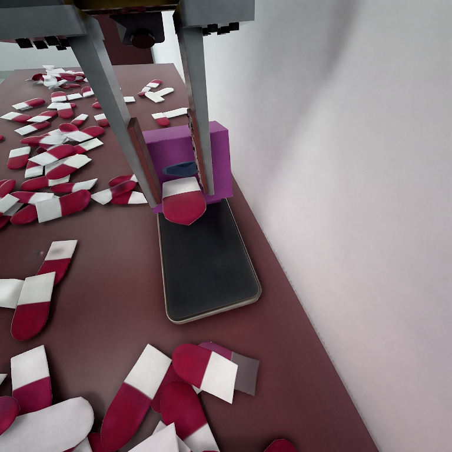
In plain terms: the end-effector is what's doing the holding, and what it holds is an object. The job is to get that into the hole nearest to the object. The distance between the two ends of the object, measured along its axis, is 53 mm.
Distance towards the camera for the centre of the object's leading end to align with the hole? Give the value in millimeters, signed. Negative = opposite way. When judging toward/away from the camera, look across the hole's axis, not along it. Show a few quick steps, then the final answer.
Leading end at x=179, y=181, hole at x=186, y=169
Gap along the axis ≈ 3.0 mm
Pushed straight in, it lands at x=179, y=180
Its miss has a component of 8.3 px farther from the camera
Scale that way ≈ 1.32 px/mm
Offset = 8.3 / 1.32 = 6.3 mm
Final answer: 6.3
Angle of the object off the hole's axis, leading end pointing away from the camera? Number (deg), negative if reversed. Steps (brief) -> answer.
If it were straight, the object would be seen about 24° from end-on
It's seen about 23° from end-on
Its back end leans 24 - 23 = 1° closer to the camera, so its leading end points farther from the camera
Final answer: 1
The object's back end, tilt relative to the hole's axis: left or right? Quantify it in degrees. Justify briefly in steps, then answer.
Leading end at x=179, y=181
50 mm back along its center line: x=187, y=219
If it were straight, that would be at x=188, y=220
The difference has a component of 1.0 px left
At about 1.91 px/mm, that's 1.0 / 1.91 = 0.5 mm
Its back end leans asin(0.5 / 50) = 1° that way, so its leading end points right
Final answer: Left, 1°
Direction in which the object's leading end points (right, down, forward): [-0.27, -0.57, 0.77]
